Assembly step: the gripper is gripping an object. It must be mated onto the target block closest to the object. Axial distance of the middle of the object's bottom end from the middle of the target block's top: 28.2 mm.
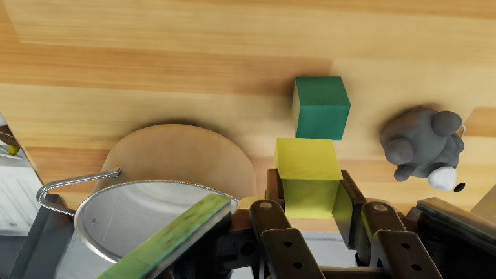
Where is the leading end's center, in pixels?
[300, 158]
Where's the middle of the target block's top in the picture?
[322, 124]
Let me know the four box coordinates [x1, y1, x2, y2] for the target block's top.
[295, 104, 351, 141]
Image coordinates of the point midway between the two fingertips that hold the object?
[304, 183]
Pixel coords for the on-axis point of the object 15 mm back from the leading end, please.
[303, 178]
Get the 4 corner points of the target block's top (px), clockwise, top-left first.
[300, 105], [351, 104], [341, 141], [295, 141]
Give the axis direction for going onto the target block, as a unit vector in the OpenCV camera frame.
[-0.01, -0.71, 0.71]
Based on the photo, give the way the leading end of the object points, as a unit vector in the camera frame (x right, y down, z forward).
[0.00, -0.64, 0.77]
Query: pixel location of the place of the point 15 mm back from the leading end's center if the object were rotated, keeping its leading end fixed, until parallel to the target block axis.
[303, 180]
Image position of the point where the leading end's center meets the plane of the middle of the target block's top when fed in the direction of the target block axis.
[294, 123]
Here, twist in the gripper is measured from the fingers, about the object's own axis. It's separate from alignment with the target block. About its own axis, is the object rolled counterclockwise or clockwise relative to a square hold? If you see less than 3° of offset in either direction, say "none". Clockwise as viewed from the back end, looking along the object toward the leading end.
none
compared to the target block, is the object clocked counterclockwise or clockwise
clockwise
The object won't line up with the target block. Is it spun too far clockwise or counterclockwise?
It's spun 2.6° too far clockwise.
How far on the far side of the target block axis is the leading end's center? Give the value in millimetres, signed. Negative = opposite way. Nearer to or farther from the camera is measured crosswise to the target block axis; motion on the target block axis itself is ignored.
-5.1
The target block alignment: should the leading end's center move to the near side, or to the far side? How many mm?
5.1 mm to the far side
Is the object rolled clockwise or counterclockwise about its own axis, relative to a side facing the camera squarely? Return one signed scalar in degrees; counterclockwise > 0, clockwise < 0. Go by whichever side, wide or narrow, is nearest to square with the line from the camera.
-15.0
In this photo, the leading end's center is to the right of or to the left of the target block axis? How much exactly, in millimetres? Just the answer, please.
15.8 mm left
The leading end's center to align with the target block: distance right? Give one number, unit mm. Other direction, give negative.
15.8
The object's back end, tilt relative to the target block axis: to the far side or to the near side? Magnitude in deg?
5.1° to the near side
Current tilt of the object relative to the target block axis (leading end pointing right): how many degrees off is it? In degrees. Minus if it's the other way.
-0.8
